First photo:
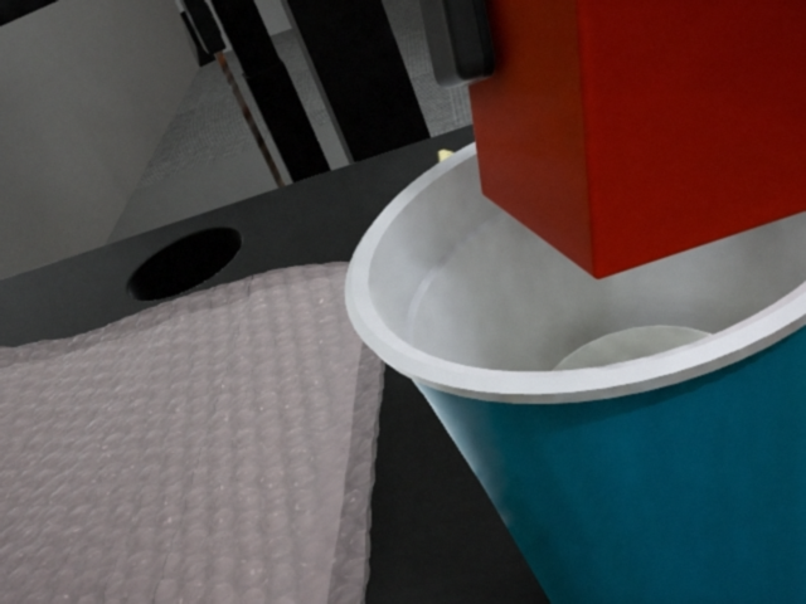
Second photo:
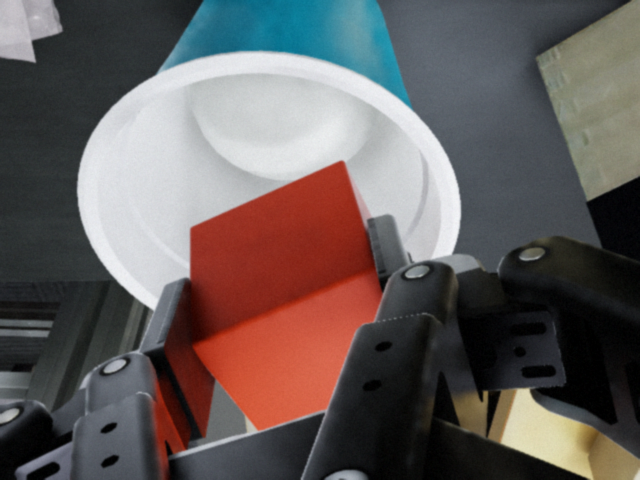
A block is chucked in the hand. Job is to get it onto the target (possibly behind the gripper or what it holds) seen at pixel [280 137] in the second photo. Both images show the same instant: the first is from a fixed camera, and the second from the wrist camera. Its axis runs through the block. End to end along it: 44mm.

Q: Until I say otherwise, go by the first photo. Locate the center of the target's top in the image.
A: (632, 362)
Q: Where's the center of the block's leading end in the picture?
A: (640, 200)
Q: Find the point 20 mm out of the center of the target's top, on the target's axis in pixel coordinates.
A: (613, 288)
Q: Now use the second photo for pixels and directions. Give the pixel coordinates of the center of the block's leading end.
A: (299, 251)
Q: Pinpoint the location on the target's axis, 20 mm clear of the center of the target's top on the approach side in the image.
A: (274, 177)
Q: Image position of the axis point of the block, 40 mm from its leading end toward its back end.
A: (319, 358)
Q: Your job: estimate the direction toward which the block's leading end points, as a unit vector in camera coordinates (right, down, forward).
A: [-0.13, -0.60, 0.79]
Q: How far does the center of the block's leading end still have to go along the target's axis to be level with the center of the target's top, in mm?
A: 43 mm
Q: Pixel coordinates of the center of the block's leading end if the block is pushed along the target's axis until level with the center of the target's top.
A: (307, 158)
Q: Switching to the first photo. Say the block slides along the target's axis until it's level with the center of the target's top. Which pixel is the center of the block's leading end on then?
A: (678, 376)
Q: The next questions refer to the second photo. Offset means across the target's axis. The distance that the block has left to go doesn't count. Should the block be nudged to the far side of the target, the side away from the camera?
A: No
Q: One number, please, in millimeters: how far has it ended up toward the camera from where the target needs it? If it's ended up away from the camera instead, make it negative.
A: -7 mm
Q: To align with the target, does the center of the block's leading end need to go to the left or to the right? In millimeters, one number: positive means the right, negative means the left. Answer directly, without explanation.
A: -9
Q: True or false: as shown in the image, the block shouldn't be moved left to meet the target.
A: False
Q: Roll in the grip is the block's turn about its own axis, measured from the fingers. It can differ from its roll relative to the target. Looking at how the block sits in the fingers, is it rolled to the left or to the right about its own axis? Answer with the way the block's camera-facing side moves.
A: Left
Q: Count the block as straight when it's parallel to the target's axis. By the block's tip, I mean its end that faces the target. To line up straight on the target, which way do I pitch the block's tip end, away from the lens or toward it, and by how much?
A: Toward the lens, 6°
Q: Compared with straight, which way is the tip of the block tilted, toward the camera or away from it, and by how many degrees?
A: Away from the camera, 6°
